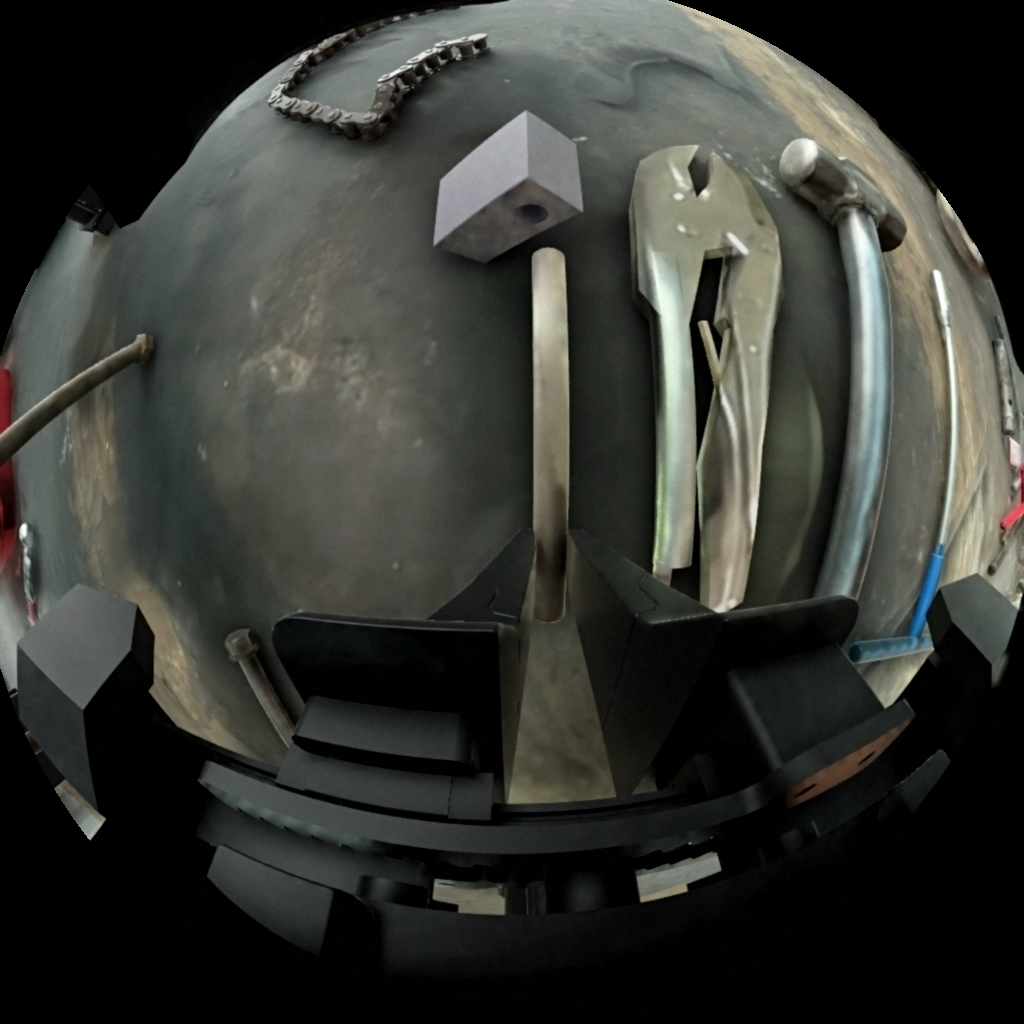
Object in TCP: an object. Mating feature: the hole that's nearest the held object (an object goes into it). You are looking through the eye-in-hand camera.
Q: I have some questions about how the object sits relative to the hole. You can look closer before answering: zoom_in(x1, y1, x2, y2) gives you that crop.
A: zoom_in(430, 150, 670, 390)
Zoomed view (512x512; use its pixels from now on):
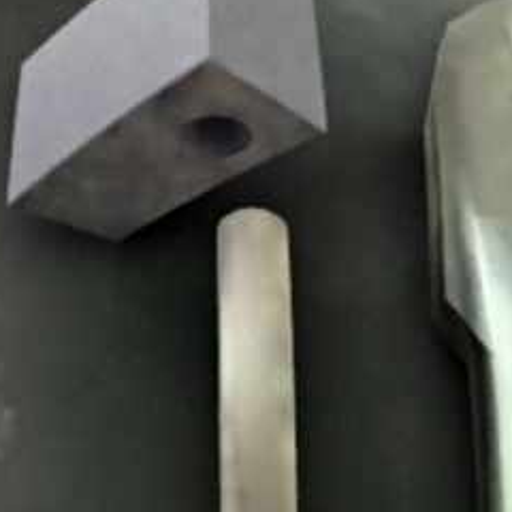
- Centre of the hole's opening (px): (215, 137)
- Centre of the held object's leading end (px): (251, 221)
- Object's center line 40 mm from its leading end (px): (258, 469)
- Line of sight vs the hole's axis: 52°
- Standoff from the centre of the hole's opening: 12.4 mm
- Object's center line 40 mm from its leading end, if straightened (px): (257, 468)
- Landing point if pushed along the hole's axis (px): (249, 158)
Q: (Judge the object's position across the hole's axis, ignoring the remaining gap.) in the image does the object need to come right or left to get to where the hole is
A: left
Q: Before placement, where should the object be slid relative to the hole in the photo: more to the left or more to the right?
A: It should be slid more to the left.
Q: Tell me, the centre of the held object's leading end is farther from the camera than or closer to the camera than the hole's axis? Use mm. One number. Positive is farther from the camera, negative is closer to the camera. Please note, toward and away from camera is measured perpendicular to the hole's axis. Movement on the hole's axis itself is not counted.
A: +5.9
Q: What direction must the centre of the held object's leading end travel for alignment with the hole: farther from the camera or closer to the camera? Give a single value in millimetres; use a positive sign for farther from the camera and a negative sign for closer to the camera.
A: -5.9
